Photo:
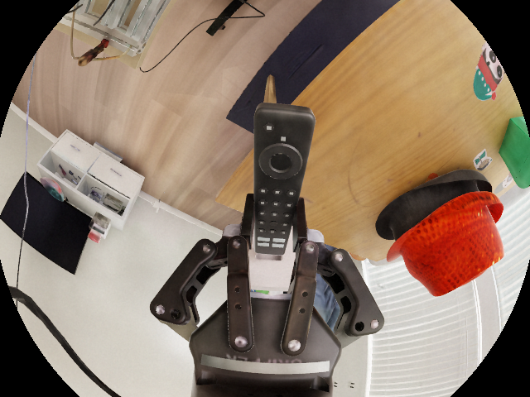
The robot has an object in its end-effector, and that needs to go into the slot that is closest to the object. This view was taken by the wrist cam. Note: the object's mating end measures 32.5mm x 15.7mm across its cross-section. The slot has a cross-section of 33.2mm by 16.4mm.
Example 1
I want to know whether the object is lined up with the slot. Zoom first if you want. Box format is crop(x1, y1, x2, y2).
crop(200, 170, 320, 290)
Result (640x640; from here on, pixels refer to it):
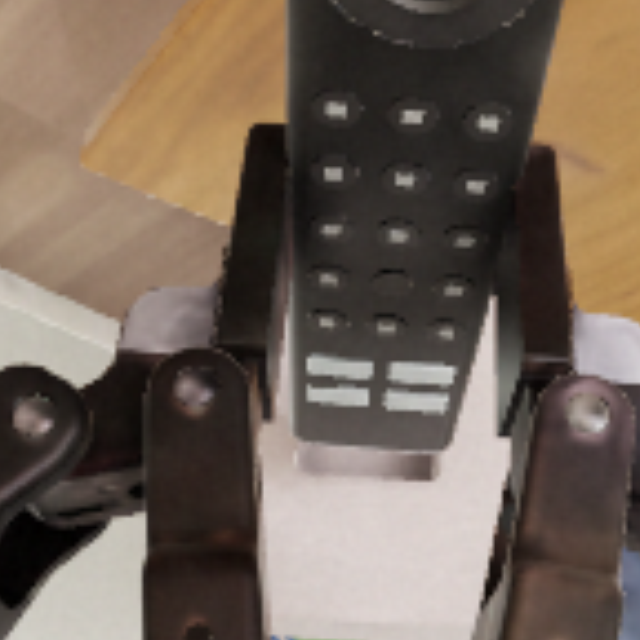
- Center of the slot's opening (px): [369, 445]
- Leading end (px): [372, 421]
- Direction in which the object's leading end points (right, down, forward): [-0.04, 0.69, 0.72]
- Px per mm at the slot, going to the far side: 4.0
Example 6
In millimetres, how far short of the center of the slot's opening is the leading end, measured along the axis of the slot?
Hard to tell at this size: probably 14 to 38 mm. A closer look would help.
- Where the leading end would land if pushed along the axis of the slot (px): [365, 462]
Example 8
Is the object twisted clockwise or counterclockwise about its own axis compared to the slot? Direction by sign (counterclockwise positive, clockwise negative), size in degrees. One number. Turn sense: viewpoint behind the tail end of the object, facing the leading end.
-1.2
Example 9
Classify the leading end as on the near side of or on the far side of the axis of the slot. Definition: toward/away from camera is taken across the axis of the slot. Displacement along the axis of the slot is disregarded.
Near side
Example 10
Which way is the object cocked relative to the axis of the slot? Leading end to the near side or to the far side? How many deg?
Near side, 7.3°
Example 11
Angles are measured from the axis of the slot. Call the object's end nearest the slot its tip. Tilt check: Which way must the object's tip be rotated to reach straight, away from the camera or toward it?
The tip must be rotated 7.3° away from the camera.
